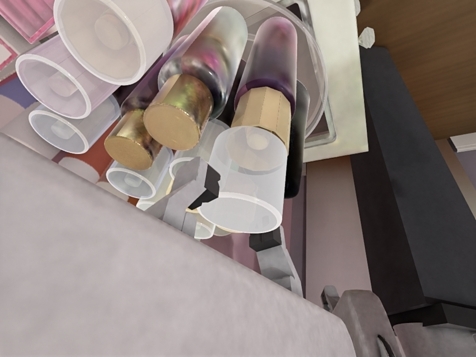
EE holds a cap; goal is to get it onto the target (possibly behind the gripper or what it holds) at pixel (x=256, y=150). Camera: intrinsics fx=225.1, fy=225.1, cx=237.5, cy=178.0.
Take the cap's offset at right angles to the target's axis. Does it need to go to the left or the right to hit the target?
right

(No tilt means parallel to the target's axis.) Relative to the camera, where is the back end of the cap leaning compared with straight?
Away from the camera

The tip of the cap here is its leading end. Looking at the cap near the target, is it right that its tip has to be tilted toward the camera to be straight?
No

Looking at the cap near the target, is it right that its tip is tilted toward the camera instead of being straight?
Yes
